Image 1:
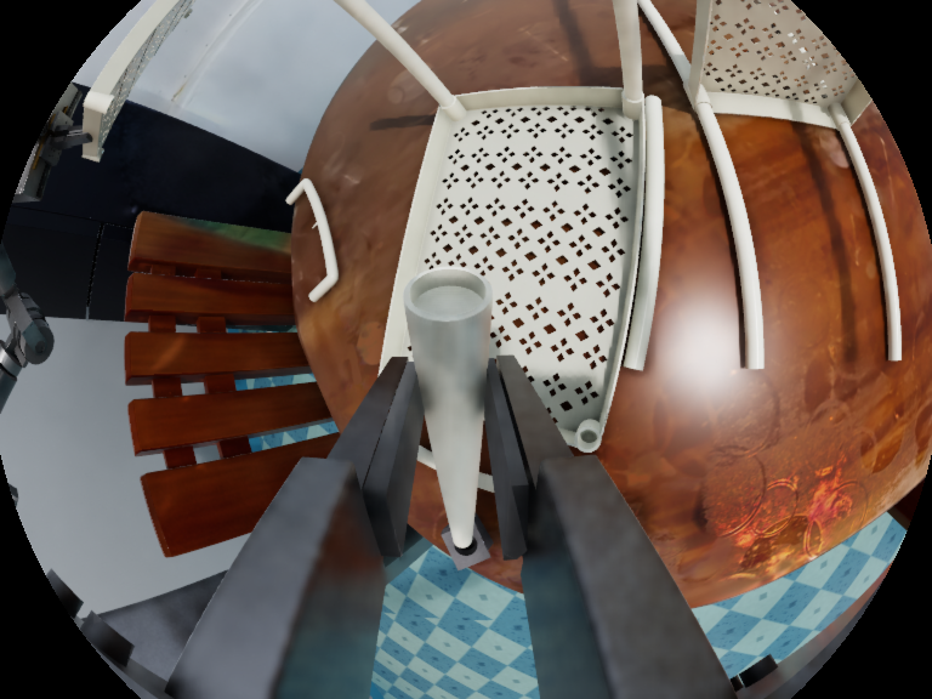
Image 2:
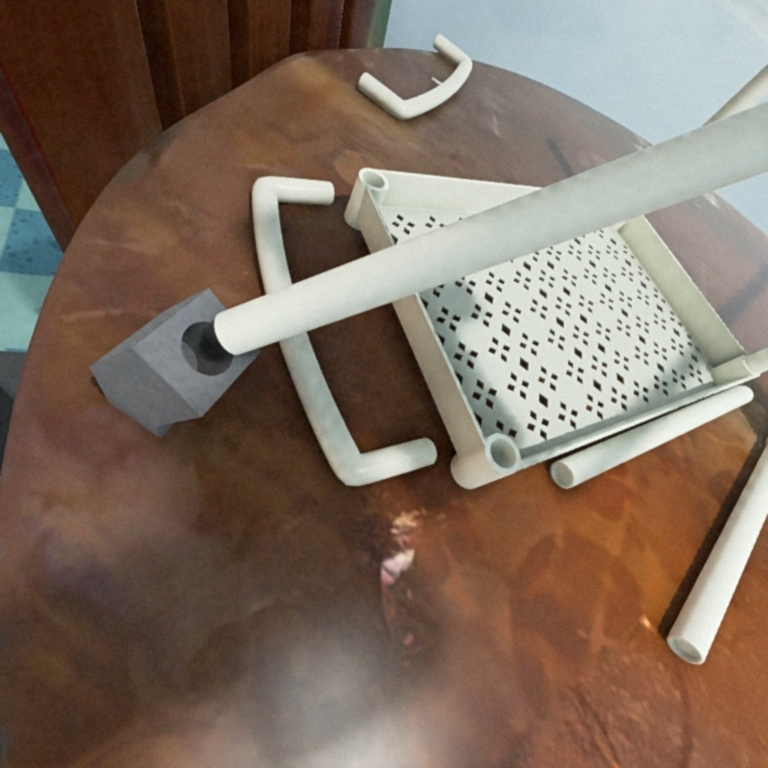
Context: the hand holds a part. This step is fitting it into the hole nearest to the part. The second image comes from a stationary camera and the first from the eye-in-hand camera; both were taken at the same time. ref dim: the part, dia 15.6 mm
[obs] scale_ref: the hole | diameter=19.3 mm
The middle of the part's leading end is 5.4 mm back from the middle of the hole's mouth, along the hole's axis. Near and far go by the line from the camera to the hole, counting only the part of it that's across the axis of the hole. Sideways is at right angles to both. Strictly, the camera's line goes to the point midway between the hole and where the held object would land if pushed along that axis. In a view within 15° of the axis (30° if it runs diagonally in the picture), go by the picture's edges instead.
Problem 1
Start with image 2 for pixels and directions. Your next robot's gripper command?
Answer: Swing the part's tail end 19° toward the camera, pivoting on its leading end. Move the part 0.21 cm down in the image and 0.66 cm toward the camera. Then push it straight in.

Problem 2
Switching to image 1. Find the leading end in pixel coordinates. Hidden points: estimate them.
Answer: [462, 539]

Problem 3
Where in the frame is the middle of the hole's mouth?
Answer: [465, 545]

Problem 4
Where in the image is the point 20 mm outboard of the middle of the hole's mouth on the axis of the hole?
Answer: [466, 549]

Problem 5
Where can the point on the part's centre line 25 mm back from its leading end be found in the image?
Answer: [462, 533]

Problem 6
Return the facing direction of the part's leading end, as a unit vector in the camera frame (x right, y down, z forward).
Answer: [0.00, 0.67, 0.74]

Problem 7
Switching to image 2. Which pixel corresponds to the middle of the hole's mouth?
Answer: [208, 348]

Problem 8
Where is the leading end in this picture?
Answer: [230, 333]

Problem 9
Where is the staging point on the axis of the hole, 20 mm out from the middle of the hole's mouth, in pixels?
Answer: [243, 335]

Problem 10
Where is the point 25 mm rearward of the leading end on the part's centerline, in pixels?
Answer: [291, 311]

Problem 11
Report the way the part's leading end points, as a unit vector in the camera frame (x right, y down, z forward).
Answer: [-0.93, 0.27, 0.26]

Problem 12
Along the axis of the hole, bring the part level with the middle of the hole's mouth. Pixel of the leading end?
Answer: [221, 337]

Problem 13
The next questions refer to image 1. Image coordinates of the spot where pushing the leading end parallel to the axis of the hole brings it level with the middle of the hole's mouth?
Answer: [462, 537]

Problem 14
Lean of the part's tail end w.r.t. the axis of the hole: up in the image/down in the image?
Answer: Up

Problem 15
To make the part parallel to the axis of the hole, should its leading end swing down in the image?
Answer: No
